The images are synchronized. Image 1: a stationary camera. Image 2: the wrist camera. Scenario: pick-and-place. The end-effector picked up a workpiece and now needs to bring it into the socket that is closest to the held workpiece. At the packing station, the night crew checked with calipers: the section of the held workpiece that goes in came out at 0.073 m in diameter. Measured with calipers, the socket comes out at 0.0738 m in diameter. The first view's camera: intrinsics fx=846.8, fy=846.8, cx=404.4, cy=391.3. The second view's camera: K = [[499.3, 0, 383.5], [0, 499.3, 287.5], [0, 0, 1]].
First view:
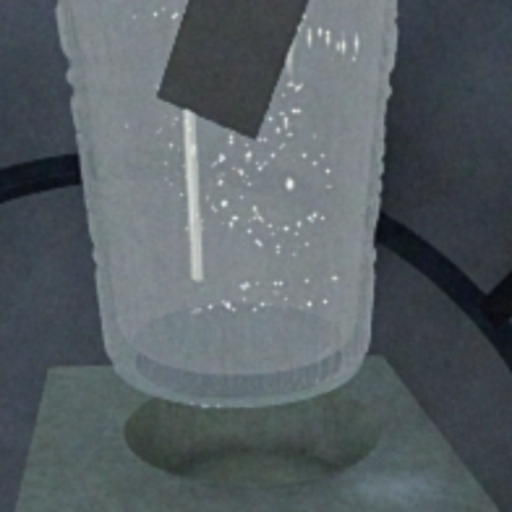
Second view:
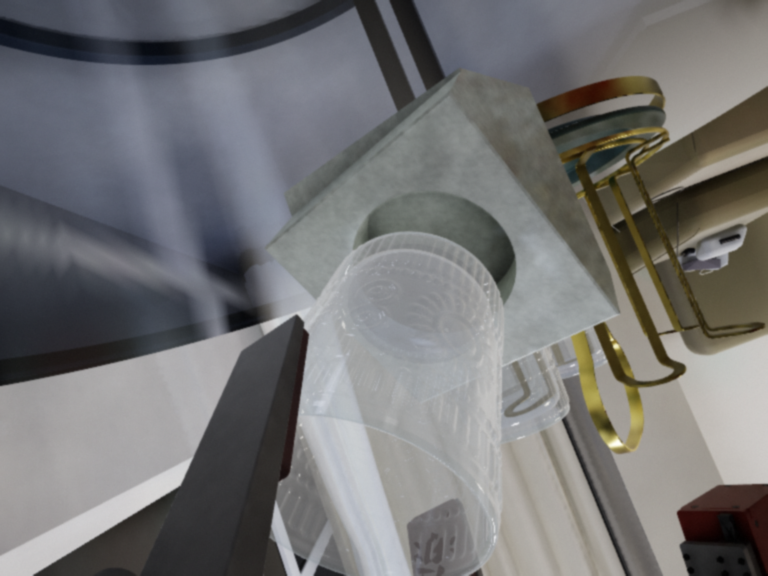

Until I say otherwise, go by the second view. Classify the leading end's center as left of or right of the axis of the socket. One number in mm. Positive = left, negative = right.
1.3

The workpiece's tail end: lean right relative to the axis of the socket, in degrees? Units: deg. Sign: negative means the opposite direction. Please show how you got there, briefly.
Leading end at (417, 301)
50 mm back along its center line: (389, 387)
If it were straight, that would be at (390, 385)
The difference has a component of 0.3 px left
At about 2.94 px/mm, that's 0.3 / 2.94 = 0.1 mm
Its tail end leans asin(0.1 / 50) = 0° that way
Answer: 0

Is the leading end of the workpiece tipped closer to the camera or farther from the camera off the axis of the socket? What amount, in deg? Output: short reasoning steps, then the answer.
Leading end at (417, 301)
50 mm back along its center line: (389, 387)
If it were straight, that would be at (390, 385)
The difference has a component of 2.1 px farther from the camera
At about 2.03 px/mm, that's 2.1 / 2.03 = 1.0 mm
Its tail end leans asin(1.0 / 50) = 1° that way, so its leading end points closer to the camera
Answer: closer, 1°

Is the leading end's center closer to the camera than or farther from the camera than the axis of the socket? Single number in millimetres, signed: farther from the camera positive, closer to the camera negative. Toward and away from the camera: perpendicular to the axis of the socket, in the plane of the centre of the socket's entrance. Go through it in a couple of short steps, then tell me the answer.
The second view: leading end at (417, 301), socket at (431, 268)
The first view: leading end at (241, 360), socket at (256, 424)
Let g be the gap along the axis, d the offset away from the second view's camera, and s the offset to the right in the second view
s ≈ -1.3 mm
In the second view it looks 15.1 mm out along the axis: 0.54 g + 0.84 d = 15.1
In the first view it looks 18.1 mm out along the axis: 0.91 g - 0.29 d - 0.31 s = 18.1
Solving: g = 20.9 mm, d = 4.5 mm
Answer: 4.5
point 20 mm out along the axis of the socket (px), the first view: (256, 360)
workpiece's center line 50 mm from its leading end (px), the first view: (237, 179)
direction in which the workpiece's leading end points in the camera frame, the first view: [-0.06, 0.92, 0.39]
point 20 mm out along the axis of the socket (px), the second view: (423, 292)
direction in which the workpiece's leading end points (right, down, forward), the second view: [0.24, -0.56, 0.79]
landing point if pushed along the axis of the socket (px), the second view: (425, 275)
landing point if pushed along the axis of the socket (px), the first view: (241, 427)
